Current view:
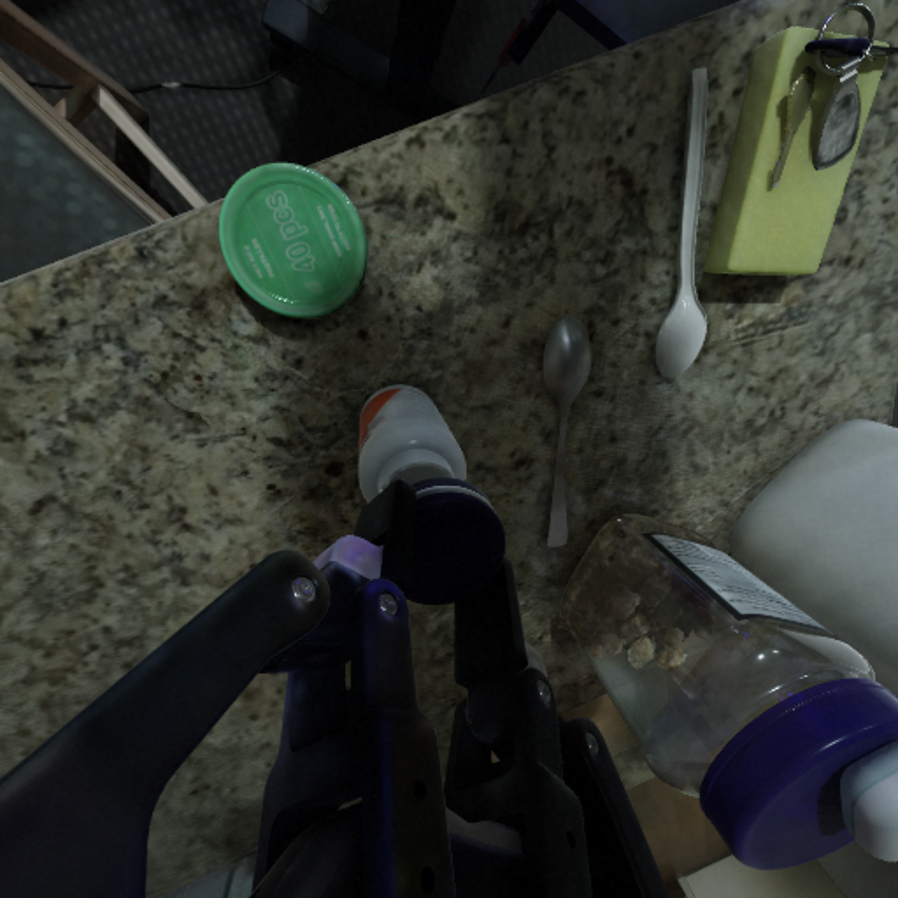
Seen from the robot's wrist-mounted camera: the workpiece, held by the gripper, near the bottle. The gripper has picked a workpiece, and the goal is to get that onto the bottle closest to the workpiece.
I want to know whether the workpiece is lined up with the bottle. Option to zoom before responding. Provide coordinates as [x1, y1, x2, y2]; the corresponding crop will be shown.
[300, 390, 560, 650]
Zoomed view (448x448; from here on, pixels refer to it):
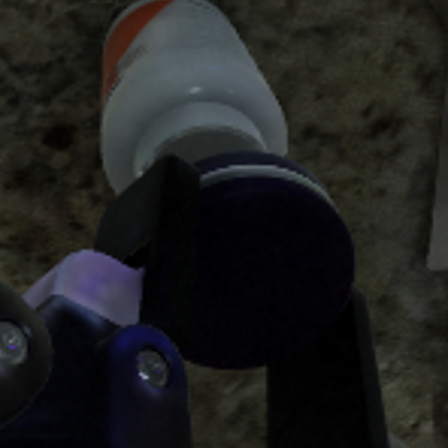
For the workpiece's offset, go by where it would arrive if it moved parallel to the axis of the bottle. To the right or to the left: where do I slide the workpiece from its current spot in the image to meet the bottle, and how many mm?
To the left, 2.8 mm
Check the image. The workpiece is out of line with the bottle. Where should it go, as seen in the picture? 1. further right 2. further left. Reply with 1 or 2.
2
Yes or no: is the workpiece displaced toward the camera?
Yes
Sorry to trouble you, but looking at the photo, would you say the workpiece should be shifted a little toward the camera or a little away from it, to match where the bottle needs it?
away
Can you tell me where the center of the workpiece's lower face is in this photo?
x=237, y=241
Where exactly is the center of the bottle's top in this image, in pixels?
x=208, y=188
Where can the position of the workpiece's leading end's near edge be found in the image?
x=212, y=154
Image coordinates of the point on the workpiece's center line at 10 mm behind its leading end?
x=246, y=271
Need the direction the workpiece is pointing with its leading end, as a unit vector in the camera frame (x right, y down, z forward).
[-0.20, -0.38, 0.91]
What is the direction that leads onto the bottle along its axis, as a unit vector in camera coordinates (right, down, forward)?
[-0.20, -0.37, 0.91]
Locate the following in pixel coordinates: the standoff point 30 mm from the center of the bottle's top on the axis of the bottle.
x=227, y=259
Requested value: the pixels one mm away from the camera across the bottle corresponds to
3.6
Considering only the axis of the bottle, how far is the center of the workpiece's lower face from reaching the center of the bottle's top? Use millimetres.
34.4 mm
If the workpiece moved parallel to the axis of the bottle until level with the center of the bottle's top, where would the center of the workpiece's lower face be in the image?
x=212, y=162
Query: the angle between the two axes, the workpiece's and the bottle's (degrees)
0 degrees
